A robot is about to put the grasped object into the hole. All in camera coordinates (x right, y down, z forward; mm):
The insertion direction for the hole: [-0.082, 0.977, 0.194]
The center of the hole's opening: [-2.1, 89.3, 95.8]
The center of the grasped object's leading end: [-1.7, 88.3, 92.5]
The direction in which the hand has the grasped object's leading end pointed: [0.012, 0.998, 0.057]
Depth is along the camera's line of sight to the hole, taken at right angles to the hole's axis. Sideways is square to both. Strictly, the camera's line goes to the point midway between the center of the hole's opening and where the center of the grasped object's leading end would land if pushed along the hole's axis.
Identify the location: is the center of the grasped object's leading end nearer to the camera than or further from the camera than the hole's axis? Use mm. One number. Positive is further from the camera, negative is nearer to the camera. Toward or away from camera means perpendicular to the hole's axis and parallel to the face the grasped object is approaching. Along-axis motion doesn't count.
-3.0
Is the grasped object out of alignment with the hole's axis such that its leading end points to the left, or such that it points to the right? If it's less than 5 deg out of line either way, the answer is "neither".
right
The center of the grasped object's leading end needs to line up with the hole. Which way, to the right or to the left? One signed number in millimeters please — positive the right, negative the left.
-0.5
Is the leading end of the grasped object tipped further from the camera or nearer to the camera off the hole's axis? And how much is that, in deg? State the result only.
7 deg nearer
